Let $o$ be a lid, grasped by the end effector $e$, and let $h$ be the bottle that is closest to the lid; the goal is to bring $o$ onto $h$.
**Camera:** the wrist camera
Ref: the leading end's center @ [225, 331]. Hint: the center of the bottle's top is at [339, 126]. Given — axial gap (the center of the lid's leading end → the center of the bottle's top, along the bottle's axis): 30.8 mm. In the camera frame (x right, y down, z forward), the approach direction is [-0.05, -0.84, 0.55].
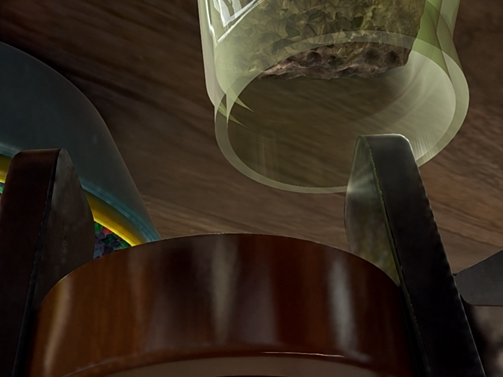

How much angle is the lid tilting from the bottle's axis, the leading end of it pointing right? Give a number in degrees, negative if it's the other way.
-1
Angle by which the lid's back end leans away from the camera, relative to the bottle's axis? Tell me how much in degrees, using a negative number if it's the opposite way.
-5
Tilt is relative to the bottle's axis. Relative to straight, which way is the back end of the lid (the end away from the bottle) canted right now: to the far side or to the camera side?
Camera side
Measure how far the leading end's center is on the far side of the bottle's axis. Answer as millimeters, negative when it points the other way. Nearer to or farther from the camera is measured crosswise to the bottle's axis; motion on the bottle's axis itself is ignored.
+0.2
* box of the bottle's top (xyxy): [215, 31, 469, 193]
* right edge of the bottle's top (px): [467, 114]
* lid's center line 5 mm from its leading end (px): [227, 370]
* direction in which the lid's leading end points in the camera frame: [-0.07, -0.78, 0.63]
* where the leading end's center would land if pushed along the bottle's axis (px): [221, 138]
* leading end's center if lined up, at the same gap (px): [371, 319]
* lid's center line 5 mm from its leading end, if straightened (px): [226, 371]
